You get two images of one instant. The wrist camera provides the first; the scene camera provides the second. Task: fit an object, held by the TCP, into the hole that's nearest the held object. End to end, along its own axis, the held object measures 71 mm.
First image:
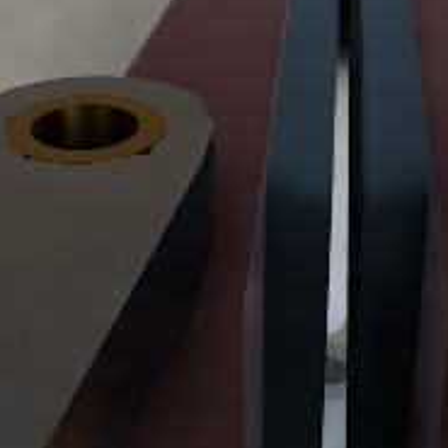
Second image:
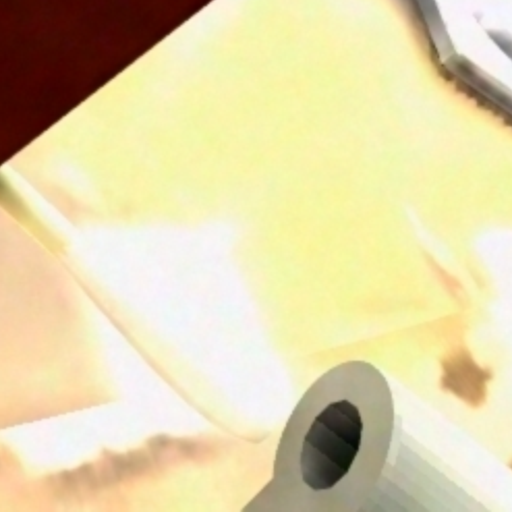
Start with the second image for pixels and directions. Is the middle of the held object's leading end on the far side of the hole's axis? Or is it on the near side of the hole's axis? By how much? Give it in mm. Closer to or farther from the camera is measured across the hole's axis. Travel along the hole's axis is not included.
2.1 mm to the far side
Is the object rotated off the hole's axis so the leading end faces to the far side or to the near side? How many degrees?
14.9° to the far side
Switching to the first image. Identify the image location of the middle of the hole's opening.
(322, 368)
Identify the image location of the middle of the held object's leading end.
(328, 330)
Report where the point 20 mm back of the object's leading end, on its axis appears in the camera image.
(335, 188)
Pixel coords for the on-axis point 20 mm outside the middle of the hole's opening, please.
(354, 206)
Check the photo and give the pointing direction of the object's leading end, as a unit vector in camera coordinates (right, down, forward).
[-0.02, 0.81, 0.59]
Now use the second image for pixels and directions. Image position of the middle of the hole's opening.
(330, 444)
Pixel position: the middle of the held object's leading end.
(267, 431)
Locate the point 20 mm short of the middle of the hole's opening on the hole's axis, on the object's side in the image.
(107, 271)
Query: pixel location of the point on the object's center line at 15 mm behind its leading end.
(134, 307)
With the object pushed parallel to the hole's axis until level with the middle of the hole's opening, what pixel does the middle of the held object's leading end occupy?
(303, 458)
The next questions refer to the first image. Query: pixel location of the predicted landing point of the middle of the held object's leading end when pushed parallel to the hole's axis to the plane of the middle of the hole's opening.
(323, 355)
